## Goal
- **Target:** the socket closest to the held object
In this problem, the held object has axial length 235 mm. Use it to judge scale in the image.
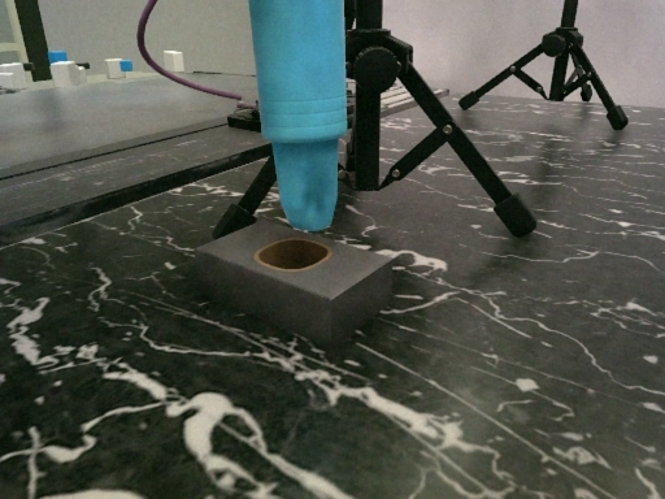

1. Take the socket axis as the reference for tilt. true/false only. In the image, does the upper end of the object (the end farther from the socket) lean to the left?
true
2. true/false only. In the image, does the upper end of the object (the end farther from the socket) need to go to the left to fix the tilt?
false
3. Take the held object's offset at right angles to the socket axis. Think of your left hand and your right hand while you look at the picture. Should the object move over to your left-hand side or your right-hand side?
It should move over to the left-hand side.
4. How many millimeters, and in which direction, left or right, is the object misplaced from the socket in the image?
7 mm, right
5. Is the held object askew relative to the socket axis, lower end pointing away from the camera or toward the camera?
Toward
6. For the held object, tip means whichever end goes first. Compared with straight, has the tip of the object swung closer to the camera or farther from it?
closer
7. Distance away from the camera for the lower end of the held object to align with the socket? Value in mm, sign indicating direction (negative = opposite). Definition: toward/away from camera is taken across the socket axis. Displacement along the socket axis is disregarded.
-1
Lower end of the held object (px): (310,225)
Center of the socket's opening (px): (293,253)
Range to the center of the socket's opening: 21.6 cm
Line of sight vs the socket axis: 65 degrees
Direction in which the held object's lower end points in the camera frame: [0.04, 0.93, 0.37]
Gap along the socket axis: 12 mm
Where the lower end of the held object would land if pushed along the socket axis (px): (311,251)
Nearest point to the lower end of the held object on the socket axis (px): (292,226)
